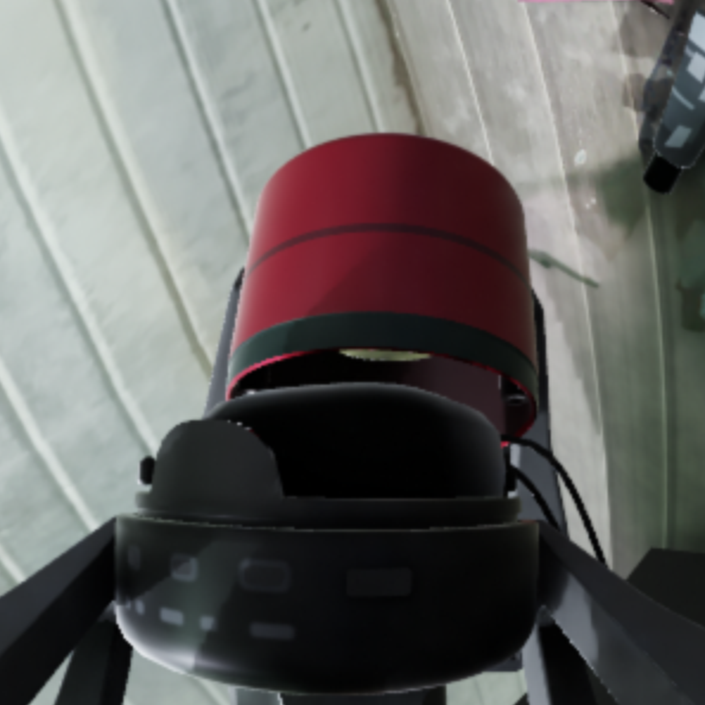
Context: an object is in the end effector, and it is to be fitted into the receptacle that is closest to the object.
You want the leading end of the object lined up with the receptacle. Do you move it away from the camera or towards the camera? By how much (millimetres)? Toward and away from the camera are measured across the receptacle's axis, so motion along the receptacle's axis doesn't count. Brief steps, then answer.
Leading end at [353, 394], receptacle at [380, 418]
Gap along the axis ≈ 7.1 mm
Pushed straight in, it lands at [355, 356]
Its miss has a component of 59.6 px towards the camera
Scale that way ≈ 2.09 px/mm
Offset = 59.6 / 2.09 = 28.5 mm
So: Away, 28.5 mm
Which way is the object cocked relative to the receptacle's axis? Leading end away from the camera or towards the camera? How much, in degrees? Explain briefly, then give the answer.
If it were straight, the object would be seen about 67° from end-on
It's seen about 81° from end-on
Its tail end leans 81 - 67 = 14° away from the camera, so its leading end points towards the camera
So: Towards, 14 degrees
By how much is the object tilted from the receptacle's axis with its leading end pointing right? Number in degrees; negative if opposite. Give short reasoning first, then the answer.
Leading end at [353, 394]
30 mm back along its center line: [350, 575]
If it were straight, that would be at [338, 574]
The difference has a component of 11.4 px right
At about 6.41 px/mm, that's 11.4 / 6.41 = 1.8 mm
Its tail end leans asin(1.8 / 30) = 3° that way, so its leading end points left
So: -3
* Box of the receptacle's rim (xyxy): [231, 350, 532, 463]
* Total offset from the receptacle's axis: 29.0 mm
